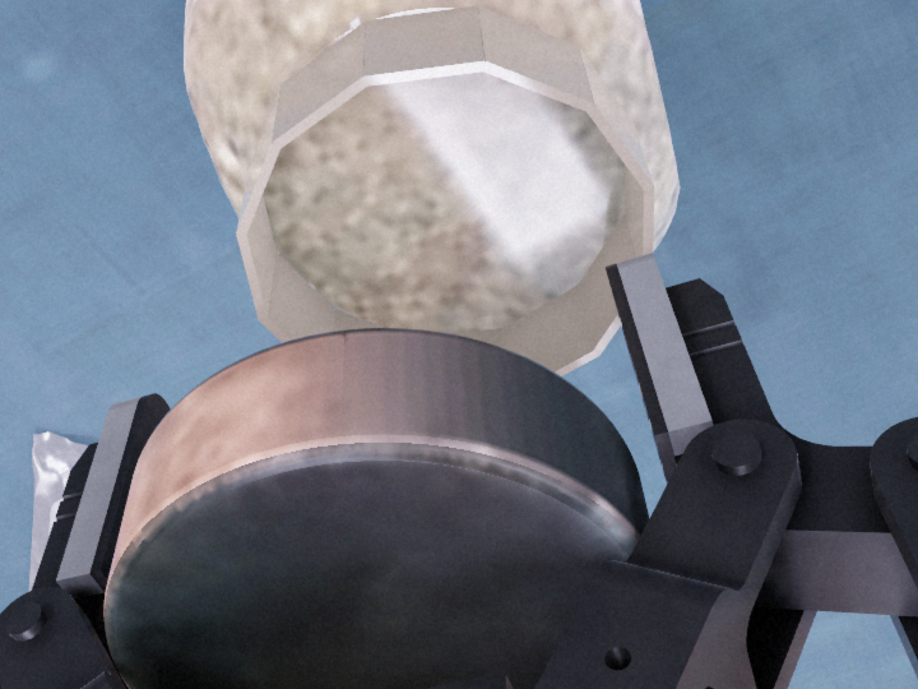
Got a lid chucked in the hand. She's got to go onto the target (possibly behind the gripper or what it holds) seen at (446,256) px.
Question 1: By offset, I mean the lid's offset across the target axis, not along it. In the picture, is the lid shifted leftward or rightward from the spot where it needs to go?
It's shifted leftward.

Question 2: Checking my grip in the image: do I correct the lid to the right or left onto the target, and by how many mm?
Right, 9.0 mm

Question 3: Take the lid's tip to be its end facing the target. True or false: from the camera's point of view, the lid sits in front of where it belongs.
False

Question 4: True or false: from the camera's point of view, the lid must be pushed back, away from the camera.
False

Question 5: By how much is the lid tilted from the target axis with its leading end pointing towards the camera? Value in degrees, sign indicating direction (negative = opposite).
-1
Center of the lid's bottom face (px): [385, 522]
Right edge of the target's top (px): [656, 250]
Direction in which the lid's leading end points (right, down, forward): [0.02, -0.64, 0.77]
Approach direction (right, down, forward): [0.02, -0.65, 0.76]
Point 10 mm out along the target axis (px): [448, 299]
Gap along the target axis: 32.6 mm
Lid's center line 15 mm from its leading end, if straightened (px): [384, 615]
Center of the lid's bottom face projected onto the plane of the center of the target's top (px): [386, 361]
